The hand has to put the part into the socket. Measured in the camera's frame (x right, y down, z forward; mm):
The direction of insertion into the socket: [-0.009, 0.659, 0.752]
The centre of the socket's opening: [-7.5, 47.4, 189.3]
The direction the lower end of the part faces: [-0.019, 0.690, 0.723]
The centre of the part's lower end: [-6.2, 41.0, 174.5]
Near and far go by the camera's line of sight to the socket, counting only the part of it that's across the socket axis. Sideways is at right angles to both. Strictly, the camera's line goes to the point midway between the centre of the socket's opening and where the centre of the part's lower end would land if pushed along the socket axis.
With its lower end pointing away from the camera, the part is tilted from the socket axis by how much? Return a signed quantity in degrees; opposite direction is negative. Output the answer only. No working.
-2
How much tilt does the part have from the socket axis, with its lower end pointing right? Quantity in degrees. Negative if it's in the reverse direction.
-1
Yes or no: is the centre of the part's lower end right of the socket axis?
yes
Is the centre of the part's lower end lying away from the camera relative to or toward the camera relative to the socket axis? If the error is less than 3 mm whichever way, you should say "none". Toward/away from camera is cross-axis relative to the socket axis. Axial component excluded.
toward
